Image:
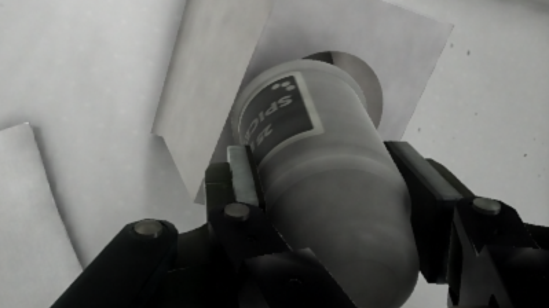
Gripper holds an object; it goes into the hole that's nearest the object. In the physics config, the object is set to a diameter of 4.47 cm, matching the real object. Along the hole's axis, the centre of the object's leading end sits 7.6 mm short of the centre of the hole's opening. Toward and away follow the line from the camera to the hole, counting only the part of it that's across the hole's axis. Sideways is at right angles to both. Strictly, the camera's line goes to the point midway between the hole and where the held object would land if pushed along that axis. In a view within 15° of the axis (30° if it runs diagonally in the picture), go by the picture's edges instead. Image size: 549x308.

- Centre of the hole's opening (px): (322, 116)
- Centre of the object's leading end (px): (298, 117)
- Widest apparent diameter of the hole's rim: 136 px
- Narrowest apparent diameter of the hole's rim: 112 px
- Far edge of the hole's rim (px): (362, 152)
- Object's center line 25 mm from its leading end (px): (313, 161)
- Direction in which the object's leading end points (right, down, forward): [-0.02, -0.40, 0.91]
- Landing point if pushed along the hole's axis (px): (288, 108)
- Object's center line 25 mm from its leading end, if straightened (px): (334, 152)
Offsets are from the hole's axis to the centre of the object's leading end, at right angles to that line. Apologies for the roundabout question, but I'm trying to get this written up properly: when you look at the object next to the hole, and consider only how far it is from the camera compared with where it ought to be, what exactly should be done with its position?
Move it farther from the camera
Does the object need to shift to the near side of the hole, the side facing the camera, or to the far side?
far
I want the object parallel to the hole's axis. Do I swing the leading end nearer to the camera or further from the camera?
Nearer
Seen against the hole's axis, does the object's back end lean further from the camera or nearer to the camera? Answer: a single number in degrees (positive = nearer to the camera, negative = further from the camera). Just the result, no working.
5.8
